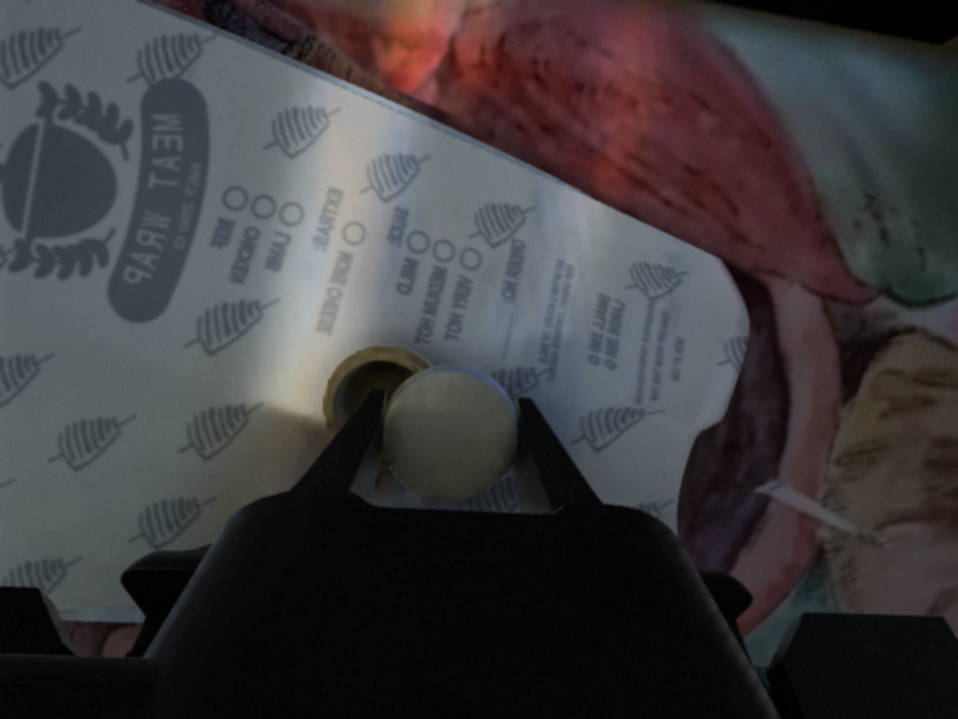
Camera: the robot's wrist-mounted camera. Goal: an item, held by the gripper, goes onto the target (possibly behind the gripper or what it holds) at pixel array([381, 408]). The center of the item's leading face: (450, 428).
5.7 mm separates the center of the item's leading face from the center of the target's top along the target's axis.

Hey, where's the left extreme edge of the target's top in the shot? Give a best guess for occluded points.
(325, 409)

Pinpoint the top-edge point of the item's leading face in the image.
(450, 363)

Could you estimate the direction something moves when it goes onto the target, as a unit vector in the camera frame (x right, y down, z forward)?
[-0.04, -0.03, 1.00]

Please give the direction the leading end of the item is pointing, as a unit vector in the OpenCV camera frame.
[-0.06, -0.23, 0.97]

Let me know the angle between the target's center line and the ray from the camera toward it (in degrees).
11

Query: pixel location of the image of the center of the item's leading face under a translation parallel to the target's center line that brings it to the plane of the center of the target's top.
(450, 425)

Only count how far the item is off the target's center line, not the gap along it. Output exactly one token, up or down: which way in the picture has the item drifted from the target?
down

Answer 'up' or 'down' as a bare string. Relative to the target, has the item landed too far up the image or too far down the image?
down

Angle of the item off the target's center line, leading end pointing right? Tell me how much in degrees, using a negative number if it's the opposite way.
-1

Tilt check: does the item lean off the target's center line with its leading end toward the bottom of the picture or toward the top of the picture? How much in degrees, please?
11° up
